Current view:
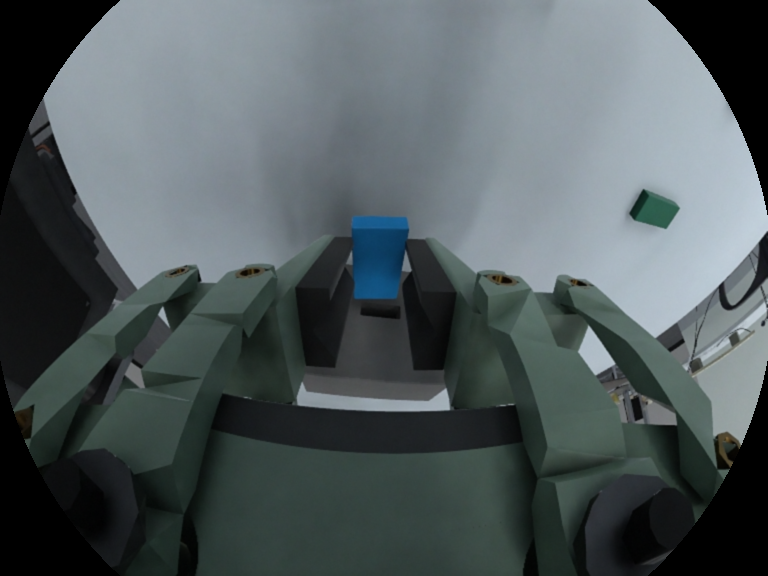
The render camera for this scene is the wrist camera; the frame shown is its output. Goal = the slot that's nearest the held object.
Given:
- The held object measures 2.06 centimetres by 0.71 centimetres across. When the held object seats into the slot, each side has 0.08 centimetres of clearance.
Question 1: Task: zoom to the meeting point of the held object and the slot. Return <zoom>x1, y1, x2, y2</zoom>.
<zoom>280, 200, 440, 360</zoom>
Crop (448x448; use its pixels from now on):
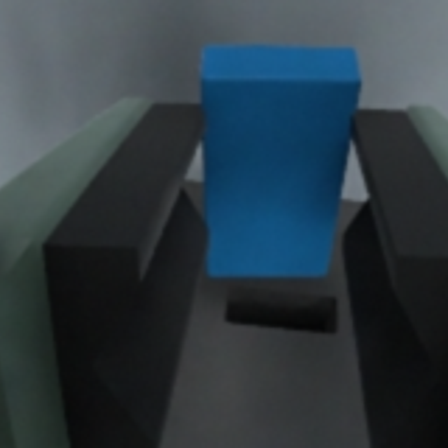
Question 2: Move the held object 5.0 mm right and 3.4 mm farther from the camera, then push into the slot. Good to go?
No. Tilt the held object's tail end 5° right, pivoting on its leading end. Twist it 4° clockwise, as seen from its tail end. Then make that move, and guide it straight in.
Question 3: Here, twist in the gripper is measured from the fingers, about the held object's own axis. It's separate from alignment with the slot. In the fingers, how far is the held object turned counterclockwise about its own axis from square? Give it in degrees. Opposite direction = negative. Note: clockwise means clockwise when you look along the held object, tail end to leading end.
4
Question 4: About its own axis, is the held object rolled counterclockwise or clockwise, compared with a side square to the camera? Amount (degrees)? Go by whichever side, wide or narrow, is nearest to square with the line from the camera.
counterclockwise, 5°
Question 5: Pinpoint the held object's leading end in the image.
[266, 260]
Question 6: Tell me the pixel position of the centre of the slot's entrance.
[282, 309]
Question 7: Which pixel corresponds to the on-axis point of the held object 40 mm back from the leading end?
[279, 84]
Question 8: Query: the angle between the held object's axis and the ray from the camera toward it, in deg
36°
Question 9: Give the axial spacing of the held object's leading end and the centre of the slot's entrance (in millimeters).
19.1 mm
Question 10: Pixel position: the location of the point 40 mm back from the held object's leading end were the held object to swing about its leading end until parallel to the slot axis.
[306, 87]
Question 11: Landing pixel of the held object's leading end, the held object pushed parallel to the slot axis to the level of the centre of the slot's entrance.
[253, 317]
